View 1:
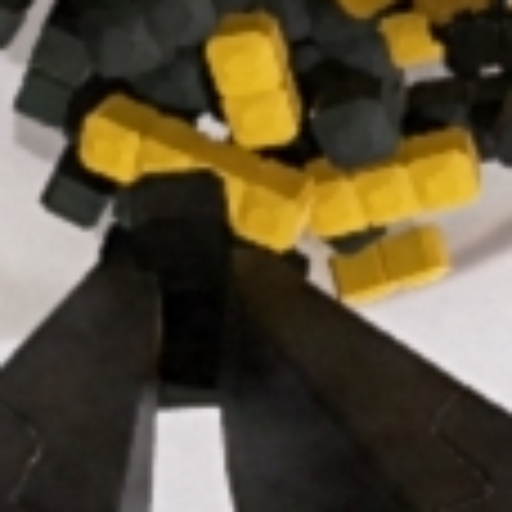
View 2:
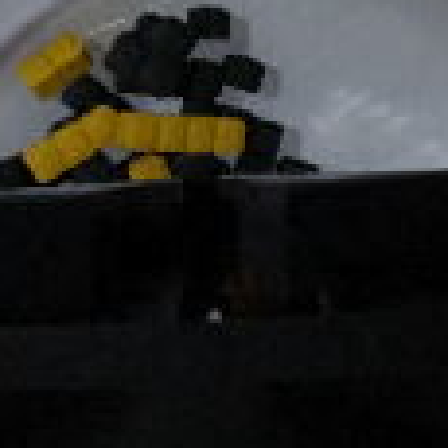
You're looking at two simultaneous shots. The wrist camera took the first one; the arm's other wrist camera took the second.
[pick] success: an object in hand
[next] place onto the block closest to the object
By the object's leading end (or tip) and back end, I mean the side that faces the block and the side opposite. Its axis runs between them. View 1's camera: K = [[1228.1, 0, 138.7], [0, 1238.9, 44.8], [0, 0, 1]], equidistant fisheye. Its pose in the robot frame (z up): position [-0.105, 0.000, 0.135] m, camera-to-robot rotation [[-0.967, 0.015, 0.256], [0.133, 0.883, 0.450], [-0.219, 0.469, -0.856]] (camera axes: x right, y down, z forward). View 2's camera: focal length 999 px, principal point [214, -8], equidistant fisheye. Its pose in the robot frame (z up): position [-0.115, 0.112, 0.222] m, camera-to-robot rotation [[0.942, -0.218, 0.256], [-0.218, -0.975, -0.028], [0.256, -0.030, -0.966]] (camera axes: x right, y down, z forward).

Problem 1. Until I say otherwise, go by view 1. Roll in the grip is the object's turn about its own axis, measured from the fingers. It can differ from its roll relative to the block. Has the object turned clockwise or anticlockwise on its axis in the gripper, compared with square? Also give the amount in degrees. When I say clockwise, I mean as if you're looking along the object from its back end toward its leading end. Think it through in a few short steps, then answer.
Across its leading end, its midline runs from [134, 274] to [226, 268]
Square in the fingers, that would run from [134, 271] to [226, 271]
So it's rolled about 5° anticlockwise
=> 5° anticlockwise

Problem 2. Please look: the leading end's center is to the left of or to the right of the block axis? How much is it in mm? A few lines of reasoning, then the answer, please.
Leading end at [180, 271], block at [250, 95]
Gap along the axis ≈ 31.2 mm
Pushed straight on, it lands at [233, 98]
Its miss has a component of 15.1 px to the left
Scale that way ≈ 8.87 px/mm
Offset = 15.1 / 8.87 = 1.7 mm
=> 1.7 mm left

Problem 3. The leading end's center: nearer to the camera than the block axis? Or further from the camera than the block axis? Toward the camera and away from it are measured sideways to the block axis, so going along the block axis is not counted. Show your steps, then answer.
View 1: leading end at [180, 271], block at [250, 95]
View 2: leading end at [204, 215], block at [159, 191]
Let g be the gap along the axis, d the offset away from view 1's camera, and s the offset to the right in view 1
s ≈ -1.7 mm
In view 1 it looks 17.2 mm out along the axis: 0.52 g + 0.85 d + 0.01 s = 17.2
In view 2 it looks 9.0 mm out along the axis: 0.26 g - 0.54 d - 0.8 s = 9.0
Solving: g = 31.5 mm, d = 1.0 mm
=> further

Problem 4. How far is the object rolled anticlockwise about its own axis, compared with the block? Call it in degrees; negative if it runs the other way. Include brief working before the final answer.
Across its leading end, its midline runs from [134, 274] to [226, 268]
Matched to the block, that would run from [136, 283] to [224, 259]
So it's rolled about 15° clockwise
=> -15
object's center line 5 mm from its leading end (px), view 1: [184, 308]
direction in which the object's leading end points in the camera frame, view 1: [-0.04, -0.51, 0.86]
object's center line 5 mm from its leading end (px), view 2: [204, 220]
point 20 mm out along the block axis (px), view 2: [181, 208]
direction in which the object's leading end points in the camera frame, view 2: [0.00, 0.04, 1.00]
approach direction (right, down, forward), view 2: [-0.26, 0.03, 0.97]
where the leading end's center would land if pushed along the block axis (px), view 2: [168, 187]
